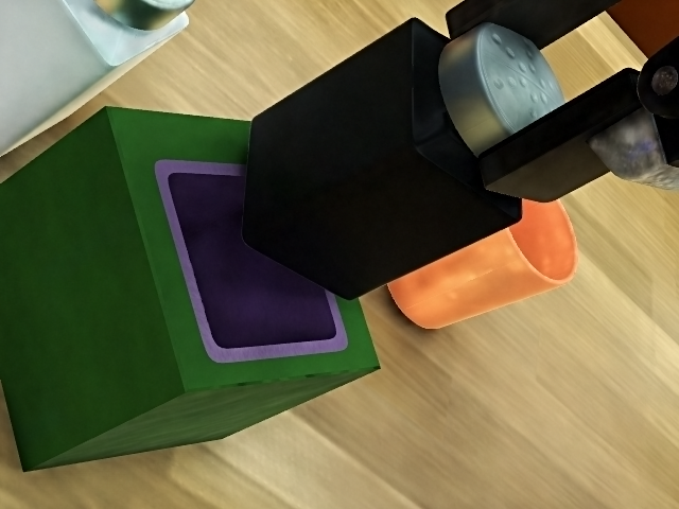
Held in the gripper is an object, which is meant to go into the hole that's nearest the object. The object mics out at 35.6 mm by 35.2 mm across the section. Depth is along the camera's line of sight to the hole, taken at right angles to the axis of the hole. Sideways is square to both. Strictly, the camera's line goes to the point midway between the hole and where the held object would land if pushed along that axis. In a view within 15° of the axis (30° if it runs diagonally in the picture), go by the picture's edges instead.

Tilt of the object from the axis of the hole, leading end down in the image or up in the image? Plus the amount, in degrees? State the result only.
up, 1°

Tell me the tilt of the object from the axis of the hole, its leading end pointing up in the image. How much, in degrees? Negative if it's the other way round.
+1

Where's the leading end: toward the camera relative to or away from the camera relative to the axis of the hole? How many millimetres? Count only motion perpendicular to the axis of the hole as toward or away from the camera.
away, 15.8 mm

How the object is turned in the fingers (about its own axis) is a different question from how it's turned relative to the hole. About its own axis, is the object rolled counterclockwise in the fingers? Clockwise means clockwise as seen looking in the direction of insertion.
no

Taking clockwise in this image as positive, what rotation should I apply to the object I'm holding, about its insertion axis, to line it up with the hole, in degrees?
-26°

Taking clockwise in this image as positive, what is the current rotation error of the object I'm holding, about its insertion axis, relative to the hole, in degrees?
+26°

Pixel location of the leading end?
(298, 211)

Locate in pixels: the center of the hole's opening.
(255, 258)

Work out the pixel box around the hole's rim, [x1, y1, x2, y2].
[164, 171, 339, 349]

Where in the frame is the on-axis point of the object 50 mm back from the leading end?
(466, 119)

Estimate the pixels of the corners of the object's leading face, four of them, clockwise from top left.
(247, 115), (353, 182), (349, 306), (236, 244)

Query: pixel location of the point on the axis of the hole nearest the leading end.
(270, 249)

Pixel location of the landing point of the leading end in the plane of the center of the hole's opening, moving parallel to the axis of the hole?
(283, 219)
